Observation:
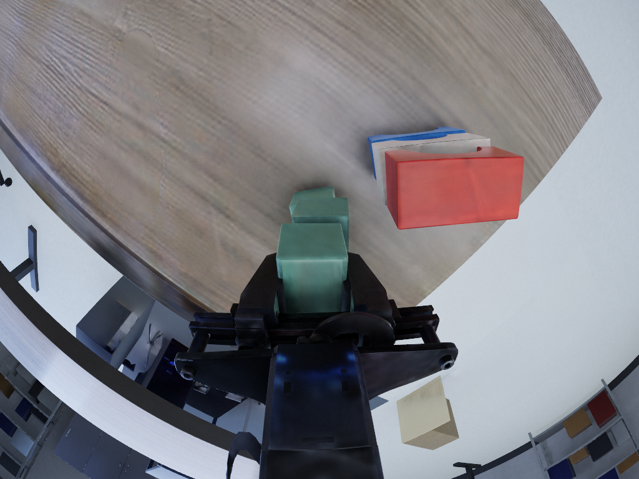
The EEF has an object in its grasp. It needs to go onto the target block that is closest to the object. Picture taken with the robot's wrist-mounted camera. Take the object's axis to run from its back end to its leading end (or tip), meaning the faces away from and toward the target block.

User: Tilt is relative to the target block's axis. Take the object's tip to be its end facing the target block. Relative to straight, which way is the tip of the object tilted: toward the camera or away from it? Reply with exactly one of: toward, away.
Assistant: toward
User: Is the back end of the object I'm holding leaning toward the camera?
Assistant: No.
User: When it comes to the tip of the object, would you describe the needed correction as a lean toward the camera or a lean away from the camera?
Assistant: Away
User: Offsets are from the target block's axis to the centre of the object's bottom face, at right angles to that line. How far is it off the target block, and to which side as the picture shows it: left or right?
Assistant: 4.5 mm to the left
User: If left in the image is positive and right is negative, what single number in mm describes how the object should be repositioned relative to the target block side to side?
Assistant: -4.5 mm
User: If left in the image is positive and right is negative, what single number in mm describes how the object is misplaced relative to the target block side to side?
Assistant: +4.5 mm
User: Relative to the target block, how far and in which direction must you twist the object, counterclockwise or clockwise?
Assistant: Twist it 1.5° counterclockwise.
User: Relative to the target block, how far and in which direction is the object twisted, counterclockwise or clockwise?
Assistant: It's twisted 1.5° clockwise.
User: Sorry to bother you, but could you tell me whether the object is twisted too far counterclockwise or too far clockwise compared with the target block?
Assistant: Clockwise
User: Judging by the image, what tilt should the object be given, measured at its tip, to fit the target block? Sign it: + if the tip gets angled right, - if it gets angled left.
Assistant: 6.9°
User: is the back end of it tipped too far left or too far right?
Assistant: right
